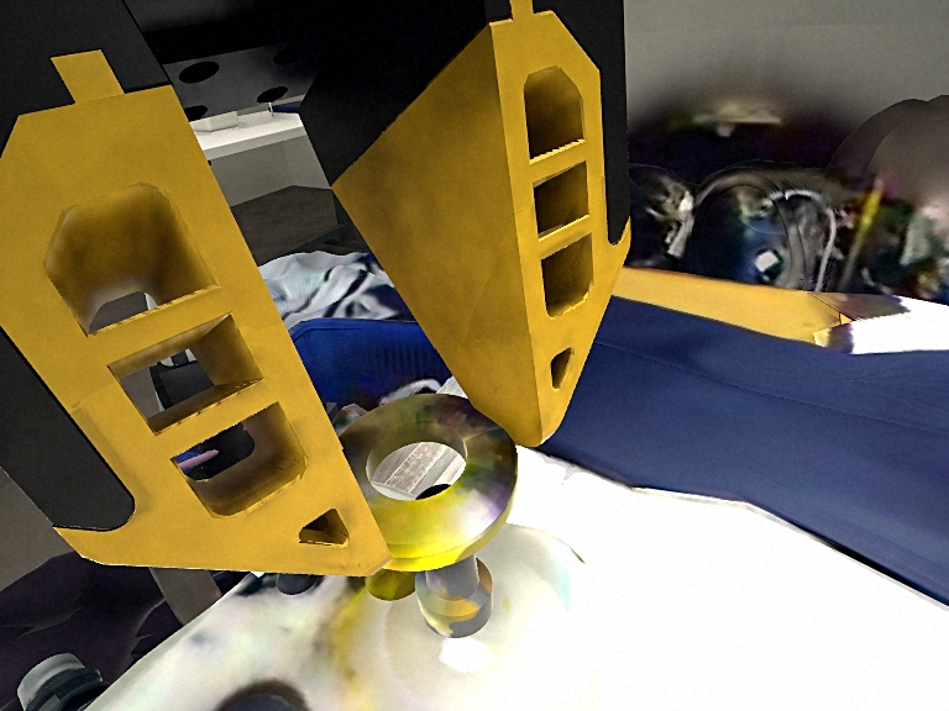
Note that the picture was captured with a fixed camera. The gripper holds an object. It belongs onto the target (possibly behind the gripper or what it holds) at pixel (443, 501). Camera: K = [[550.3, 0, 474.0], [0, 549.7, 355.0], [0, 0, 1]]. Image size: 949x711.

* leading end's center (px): (422, 478)
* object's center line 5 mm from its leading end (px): (419, 459)
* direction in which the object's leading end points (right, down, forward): [0.08, 0.80, 0.59]
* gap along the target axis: 0.54 cm
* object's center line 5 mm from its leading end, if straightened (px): (420, 457)
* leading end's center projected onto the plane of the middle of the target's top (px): (425, 500)
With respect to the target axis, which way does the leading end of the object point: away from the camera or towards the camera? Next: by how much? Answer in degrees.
5 degrees away
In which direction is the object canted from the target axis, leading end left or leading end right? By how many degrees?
3 degrees right
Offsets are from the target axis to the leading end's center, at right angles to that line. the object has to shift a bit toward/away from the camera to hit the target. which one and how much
toward, 1.0 mm
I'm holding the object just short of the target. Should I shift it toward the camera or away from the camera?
I should shift it toward the camera.
